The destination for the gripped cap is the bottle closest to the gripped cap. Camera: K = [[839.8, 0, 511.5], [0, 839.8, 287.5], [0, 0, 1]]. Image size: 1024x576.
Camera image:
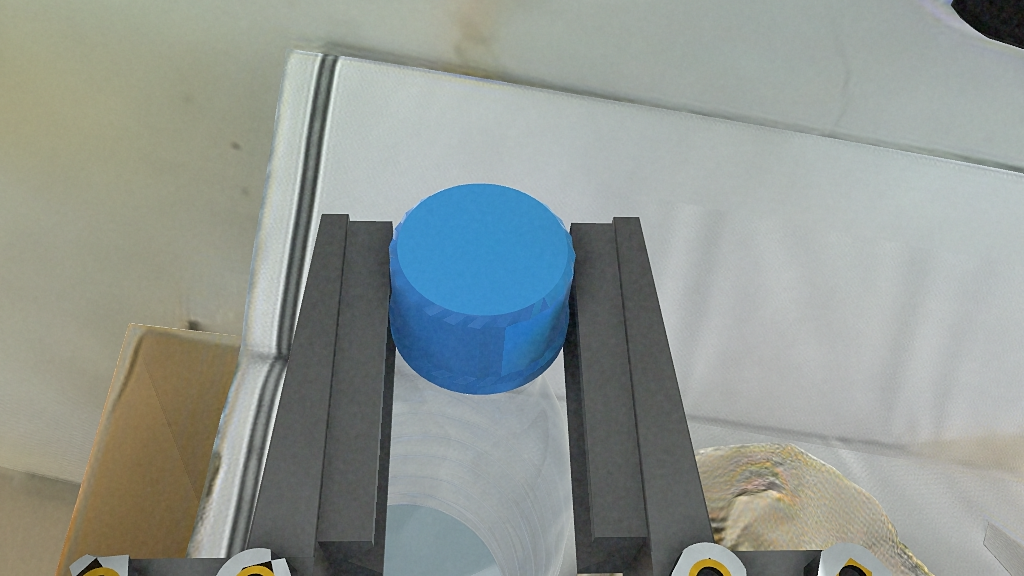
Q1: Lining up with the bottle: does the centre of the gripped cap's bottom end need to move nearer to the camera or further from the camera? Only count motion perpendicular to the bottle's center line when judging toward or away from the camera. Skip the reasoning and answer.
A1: Further
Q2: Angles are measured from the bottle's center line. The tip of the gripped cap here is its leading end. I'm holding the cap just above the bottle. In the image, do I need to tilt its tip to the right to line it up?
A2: No
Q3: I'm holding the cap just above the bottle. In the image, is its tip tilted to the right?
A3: Yes
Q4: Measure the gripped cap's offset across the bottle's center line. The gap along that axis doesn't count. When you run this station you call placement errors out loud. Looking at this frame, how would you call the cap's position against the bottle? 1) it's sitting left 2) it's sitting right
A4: 1
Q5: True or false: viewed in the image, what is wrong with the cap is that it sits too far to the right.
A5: False
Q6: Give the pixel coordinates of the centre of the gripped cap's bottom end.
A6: [479, 317]
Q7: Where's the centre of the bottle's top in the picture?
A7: [484, 337]
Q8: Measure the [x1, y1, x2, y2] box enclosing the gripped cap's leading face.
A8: [390, 248, 567, 394]
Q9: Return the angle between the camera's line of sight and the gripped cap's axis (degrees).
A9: 34
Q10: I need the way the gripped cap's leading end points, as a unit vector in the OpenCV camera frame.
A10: [-0.06, 0.59, 0.80]
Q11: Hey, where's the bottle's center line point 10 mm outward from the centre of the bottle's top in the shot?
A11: [492, 309]
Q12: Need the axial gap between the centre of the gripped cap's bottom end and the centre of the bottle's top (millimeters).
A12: 9.1
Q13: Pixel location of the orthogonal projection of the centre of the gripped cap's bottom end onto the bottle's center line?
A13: [491, 311]
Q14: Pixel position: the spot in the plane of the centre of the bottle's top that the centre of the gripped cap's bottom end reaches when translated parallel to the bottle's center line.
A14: [472, 343]
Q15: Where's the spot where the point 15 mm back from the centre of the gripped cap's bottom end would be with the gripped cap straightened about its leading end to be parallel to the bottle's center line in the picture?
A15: [492, 269]
